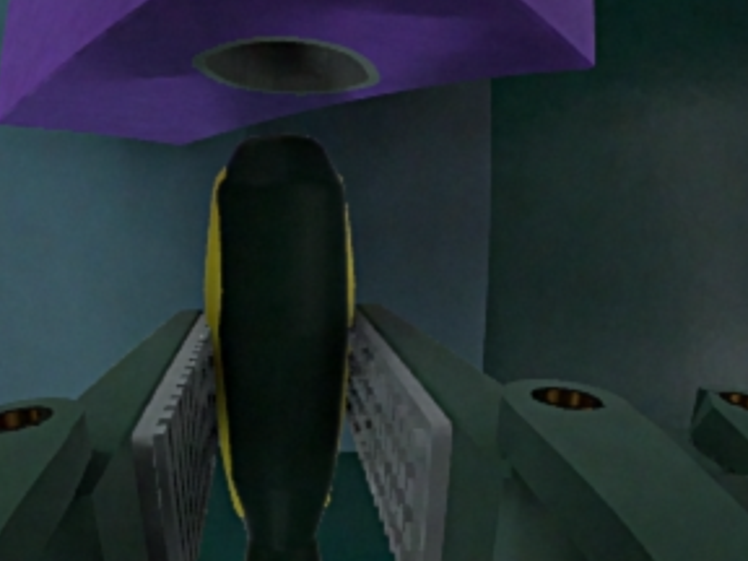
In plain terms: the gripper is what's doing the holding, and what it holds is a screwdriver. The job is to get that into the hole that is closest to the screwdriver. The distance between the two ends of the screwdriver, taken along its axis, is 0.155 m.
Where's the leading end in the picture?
(279, 134)
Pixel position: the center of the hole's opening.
(287, 69)
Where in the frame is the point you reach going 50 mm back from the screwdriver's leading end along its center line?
(280, 405)
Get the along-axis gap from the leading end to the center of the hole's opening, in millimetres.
12.5 mm
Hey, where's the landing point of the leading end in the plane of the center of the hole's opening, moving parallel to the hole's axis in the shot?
(284, 70)
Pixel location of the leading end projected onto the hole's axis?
(282, 133)
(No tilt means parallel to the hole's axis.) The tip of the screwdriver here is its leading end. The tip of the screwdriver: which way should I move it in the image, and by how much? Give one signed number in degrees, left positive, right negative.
-3°
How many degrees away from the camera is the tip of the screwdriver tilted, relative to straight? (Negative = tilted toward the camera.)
-5°
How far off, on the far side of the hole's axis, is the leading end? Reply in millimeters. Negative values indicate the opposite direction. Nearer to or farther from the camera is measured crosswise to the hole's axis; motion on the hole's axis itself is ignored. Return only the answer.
0.6
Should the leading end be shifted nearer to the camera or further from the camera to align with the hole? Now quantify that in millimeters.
nearer, 0.6 mm
